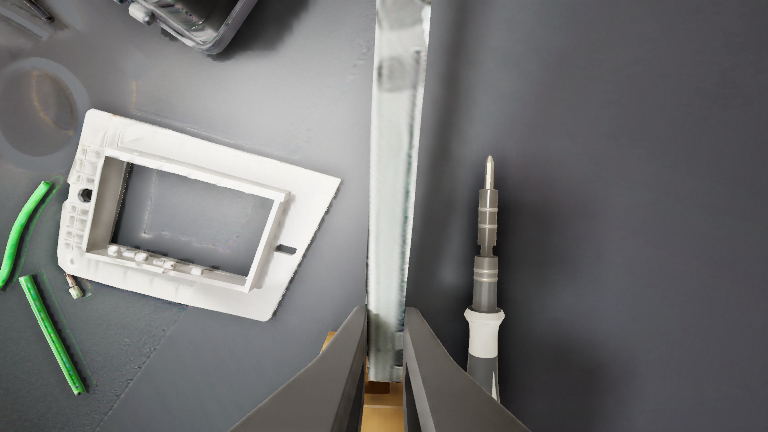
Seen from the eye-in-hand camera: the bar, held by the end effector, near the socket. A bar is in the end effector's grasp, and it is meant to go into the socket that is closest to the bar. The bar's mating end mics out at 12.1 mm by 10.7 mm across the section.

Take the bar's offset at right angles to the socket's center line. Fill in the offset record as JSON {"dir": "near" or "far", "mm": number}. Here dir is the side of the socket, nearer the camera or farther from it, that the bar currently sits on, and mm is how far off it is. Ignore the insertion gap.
{"dir": "near", "mm": 2}
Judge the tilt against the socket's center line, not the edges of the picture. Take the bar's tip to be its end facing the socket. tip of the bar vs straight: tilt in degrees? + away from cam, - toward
+19°
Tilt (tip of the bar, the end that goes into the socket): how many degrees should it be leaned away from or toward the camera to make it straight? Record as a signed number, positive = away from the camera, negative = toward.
-19°
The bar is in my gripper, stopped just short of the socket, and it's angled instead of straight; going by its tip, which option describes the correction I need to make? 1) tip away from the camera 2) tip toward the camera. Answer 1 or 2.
2
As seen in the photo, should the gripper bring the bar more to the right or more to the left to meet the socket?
It should bring it more to the left.
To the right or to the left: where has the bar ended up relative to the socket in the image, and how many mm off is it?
To the right, 4 mm
